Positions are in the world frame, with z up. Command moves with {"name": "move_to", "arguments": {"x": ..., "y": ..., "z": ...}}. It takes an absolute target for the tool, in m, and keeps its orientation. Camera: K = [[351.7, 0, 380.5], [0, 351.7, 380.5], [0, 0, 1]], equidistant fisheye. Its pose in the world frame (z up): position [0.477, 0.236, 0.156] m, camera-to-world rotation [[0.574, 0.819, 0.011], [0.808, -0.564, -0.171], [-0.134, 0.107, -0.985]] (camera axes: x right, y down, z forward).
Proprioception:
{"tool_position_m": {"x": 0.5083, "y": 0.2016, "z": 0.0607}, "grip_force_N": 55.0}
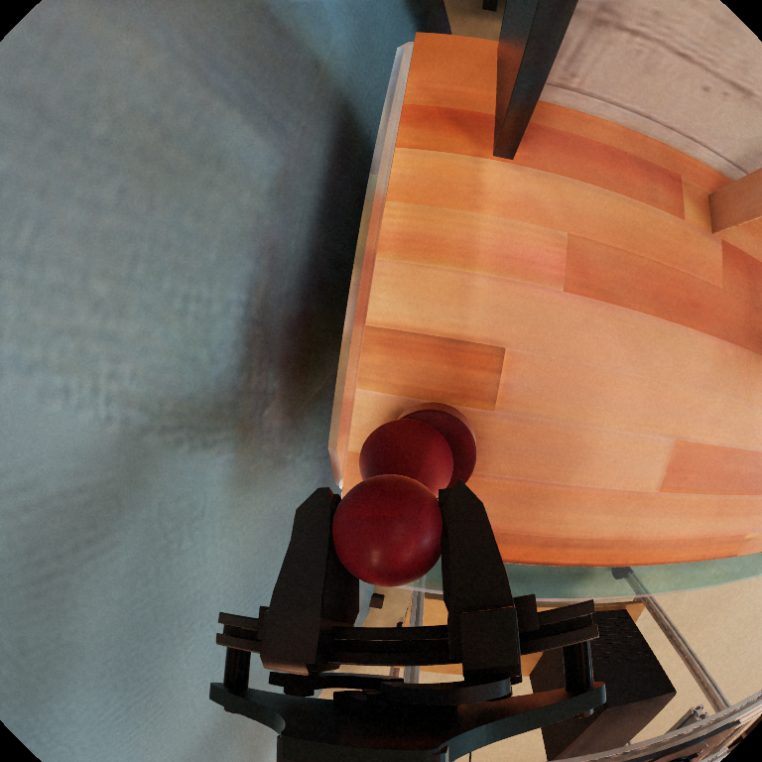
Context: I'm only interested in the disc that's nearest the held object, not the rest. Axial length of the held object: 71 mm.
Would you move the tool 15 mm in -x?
{"name": "move_to", "arguments": {"x": 0.4933, "y": 0.2016, "z": 0.0607}}
